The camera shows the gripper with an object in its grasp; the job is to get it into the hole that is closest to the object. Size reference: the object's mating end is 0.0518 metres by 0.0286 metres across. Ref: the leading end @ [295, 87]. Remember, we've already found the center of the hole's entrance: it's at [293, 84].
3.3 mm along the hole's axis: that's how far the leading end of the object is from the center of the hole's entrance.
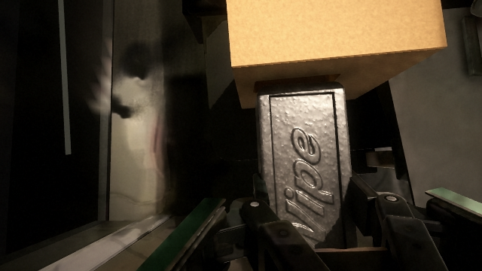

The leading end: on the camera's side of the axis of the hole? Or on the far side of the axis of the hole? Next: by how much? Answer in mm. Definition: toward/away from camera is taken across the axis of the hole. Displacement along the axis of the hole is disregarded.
Can't tell exactly from this view: somewhere between 6 mm to the camera's side and 5 mm to the far side. I'd look again from closer, or from another side.
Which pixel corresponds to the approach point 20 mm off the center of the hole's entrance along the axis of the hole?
[296, 114]
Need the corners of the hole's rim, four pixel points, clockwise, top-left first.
[253, 81], [342, 73], [328, 86], [253, 93]
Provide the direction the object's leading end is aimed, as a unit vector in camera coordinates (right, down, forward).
[-0.05, -0.99, 0.10]
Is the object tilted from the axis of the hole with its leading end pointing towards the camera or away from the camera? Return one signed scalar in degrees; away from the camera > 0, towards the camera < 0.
+1
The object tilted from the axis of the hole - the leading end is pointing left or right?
Right
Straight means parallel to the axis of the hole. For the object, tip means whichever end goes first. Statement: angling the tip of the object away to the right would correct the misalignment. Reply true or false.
false
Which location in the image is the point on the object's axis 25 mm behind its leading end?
[298, 127]
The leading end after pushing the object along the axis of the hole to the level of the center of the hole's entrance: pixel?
[295, 82]
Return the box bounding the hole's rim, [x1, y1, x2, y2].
[253, 73, 342, 93]
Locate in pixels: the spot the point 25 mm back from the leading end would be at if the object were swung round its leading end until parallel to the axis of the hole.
[299, 127]
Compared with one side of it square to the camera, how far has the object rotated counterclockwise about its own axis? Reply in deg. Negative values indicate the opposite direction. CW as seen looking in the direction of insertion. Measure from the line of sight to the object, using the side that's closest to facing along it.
-10
